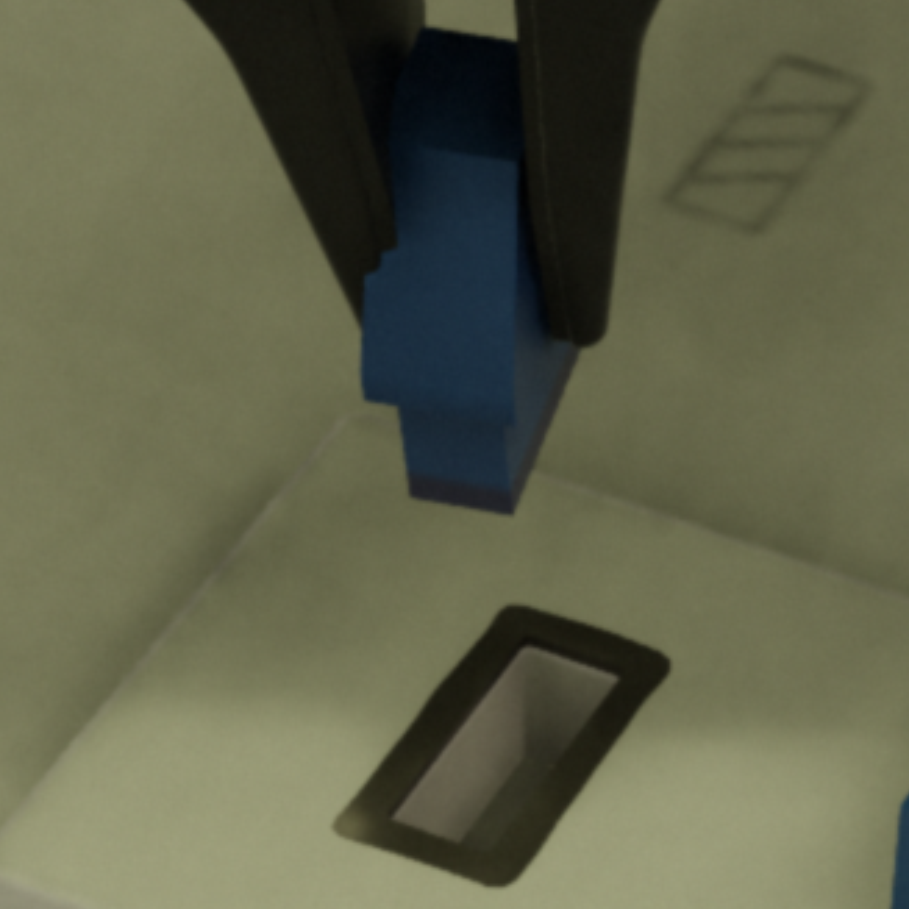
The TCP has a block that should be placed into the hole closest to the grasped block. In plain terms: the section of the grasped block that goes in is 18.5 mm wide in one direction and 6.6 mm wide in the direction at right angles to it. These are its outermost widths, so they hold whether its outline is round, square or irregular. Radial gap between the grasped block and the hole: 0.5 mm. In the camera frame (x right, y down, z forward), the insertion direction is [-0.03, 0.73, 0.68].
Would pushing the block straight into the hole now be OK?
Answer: Not yet. Tilt the block's top 5° right and 6° to the far side, pivoting on its bottom. Twist it 10° clockwise, as seen from its top. Then slide it straight in.
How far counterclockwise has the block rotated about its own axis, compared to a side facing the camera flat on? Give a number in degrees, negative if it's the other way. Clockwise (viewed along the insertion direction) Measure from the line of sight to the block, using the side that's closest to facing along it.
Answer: -22
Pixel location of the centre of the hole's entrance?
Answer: (506, 741)
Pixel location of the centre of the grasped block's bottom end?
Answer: (506, 398)
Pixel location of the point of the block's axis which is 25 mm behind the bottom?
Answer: (470, 102)
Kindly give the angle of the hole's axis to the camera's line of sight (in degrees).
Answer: 47°
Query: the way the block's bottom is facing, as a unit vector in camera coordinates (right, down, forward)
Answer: [0.05, 0.66, 0.75]
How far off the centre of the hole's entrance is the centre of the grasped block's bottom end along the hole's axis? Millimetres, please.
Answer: 28.9 mm
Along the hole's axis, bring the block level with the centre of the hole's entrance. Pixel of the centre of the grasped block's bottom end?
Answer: (506, 745)
